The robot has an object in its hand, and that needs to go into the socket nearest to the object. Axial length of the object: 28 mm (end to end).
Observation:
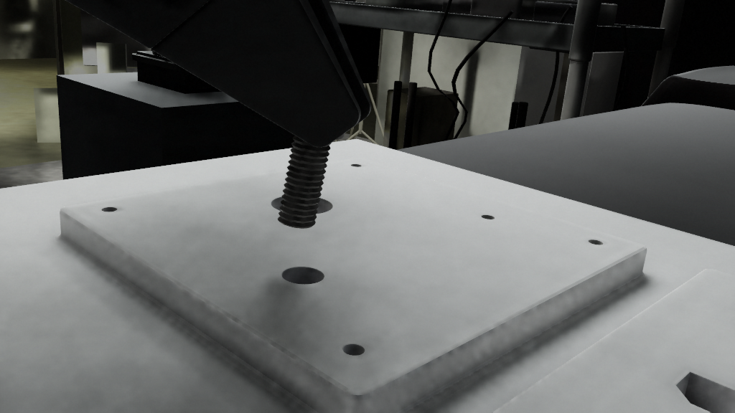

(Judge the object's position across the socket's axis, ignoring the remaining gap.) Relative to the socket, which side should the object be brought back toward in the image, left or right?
Right
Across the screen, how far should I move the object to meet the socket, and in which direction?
2 mm to the right
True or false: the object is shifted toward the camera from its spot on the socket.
False
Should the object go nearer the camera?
Yes
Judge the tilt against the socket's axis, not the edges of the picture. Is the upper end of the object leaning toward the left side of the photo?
No
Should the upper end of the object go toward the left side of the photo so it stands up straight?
Yes
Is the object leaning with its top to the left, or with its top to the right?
Top to the right
